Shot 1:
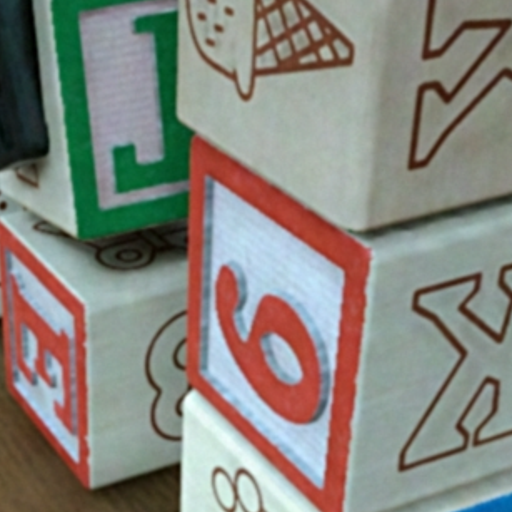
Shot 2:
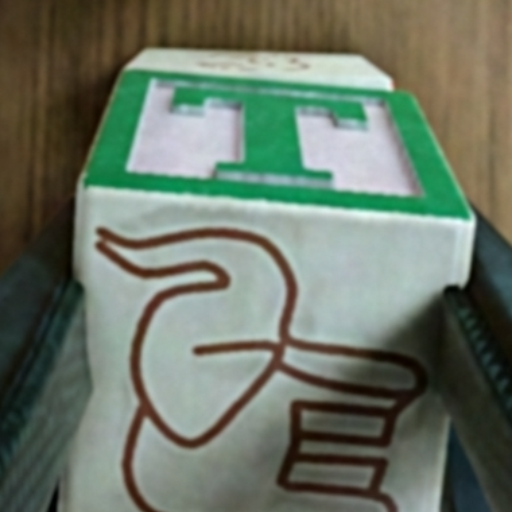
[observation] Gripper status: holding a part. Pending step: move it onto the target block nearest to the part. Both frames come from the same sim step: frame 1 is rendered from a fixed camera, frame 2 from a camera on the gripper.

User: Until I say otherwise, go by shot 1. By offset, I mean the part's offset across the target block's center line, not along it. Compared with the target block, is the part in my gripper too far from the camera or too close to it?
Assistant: It's too close to the camera.
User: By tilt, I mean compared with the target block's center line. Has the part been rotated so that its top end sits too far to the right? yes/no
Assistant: no
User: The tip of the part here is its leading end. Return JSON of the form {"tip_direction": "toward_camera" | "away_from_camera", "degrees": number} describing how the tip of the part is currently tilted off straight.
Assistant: {"tip_direction": "toward_camera", "degrees": 10.1}
